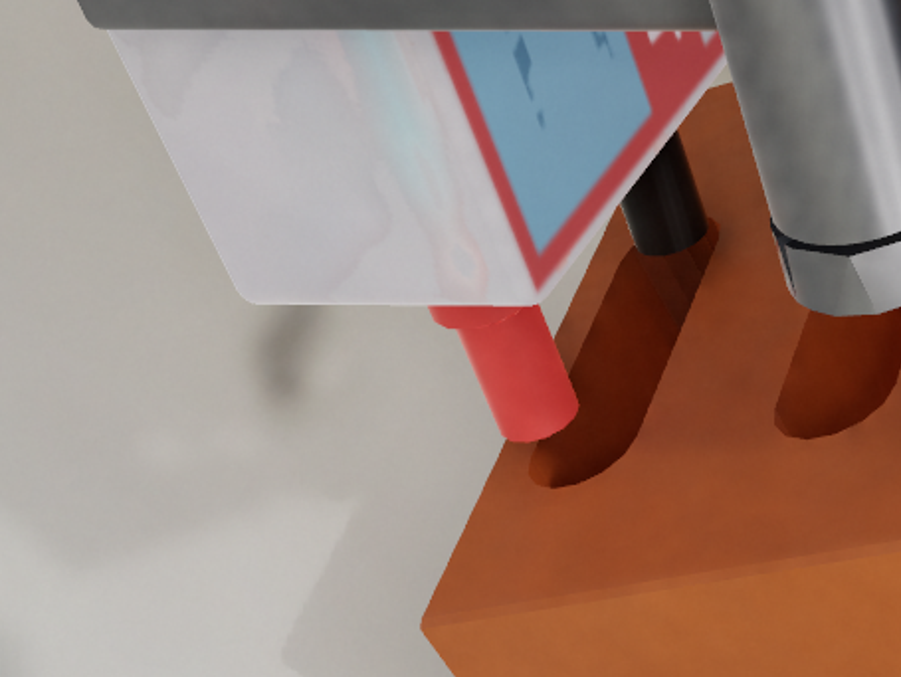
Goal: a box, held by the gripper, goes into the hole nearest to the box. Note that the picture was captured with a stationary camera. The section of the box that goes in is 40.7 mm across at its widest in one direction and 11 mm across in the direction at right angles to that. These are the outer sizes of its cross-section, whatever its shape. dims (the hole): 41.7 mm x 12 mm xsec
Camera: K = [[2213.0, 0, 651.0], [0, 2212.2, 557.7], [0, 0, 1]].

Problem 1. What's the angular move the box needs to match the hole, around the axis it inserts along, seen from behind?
9 degrees counterclockwise
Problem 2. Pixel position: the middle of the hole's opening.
(628, 344)
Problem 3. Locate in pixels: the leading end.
(608, 321)
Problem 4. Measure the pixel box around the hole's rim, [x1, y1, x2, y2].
[528, 216, 720, 486]
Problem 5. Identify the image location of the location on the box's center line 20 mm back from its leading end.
(541, 145)
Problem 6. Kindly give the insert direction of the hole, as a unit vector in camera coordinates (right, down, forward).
[0.44, 0.70, 0.56]
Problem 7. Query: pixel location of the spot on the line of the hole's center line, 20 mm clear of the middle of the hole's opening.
(532, 183)
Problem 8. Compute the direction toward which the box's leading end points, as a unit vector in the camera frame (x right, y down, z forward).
[0.30, 0.75, 0.59]
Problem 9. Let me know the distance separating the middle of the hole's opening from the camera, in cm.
22.0 cm
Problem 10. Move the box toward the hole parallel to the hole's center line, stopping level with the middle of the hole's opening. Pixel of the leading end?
(624, 347)
